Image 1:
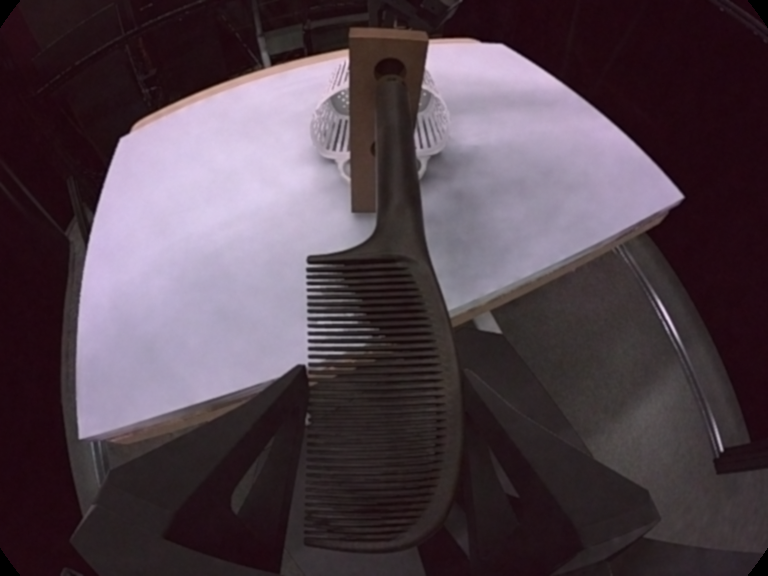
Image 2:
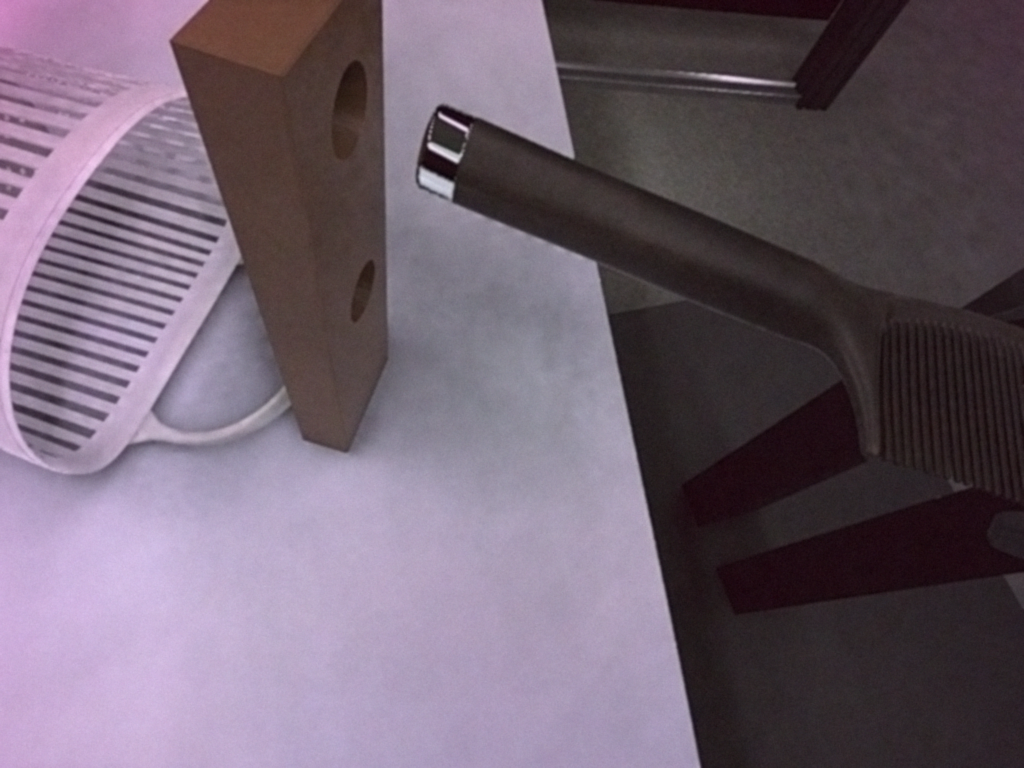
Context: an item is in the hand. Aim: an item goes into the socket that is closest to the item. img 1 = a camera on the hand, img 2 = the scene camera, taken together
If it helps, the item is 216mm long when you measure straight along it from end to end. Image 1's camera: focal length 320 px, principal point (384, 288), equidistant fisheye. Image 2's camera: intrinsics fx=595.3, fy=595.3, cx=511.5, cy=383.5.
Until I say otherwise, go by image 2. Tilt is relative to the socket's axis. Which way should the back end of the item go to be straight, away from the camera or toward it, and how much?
Toward the camera, 3 degrees.
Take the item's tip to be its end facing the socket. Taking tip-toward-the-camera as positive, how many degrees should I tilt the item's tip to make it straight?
-3 degrees
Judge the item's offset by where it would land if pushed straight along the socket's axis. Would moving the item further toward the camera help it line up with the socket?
Yes
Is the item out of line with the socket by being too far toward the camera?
No
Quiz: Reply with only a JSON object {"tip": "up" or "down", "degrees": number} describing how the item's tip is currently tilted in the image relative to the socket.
{"tip": "up", "degrees": 3}
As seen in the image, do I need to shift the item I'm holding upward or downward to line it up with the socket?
upward
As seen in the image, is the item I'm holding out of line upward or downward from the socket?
downward
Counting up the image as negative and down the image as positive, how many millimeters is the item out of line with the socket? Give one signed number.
+1.8 mm
